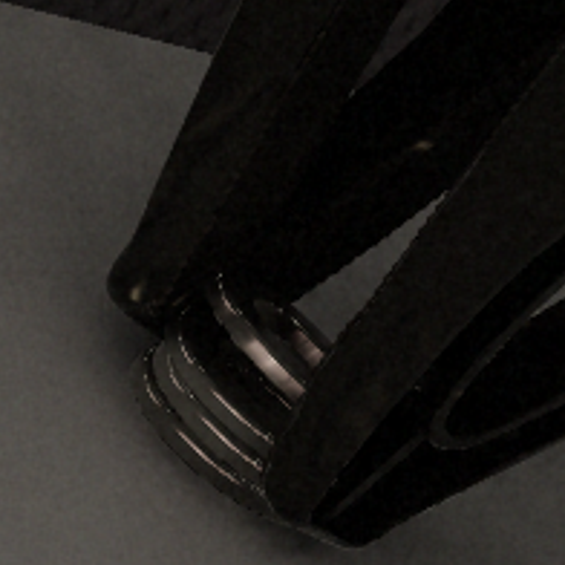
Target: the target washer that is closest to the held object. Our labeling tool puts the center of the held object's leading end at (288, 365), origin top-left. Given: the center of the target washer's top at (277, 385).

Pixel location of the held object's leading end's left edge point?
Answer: (200, 277)
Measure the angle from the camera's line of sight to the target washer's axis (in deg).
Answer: 70
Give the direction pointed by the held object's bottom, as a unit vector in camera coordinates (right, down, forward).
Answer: [-0.70, 0.69, 0.17]
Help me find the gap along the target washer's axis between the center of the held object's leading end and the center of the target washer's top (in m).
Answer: 0.0020
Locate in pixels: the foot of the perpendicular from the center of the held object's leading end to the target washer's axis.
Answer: (292, 366)
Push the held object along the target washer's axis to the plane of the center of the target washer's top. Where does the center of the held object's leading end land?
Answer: (273, 383)
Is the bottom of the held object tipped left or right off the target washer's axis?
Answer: Left
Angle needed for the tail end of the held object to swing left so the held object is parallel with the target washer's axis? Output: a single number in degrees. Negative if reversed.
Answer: +5
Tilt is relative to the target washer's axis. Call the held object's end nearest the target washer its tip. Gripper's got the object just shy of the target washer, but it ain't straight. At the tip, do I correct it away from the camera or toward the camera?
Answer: Away
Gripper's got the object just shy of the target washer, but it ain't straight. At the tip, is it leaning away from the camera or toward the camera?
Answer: Toward
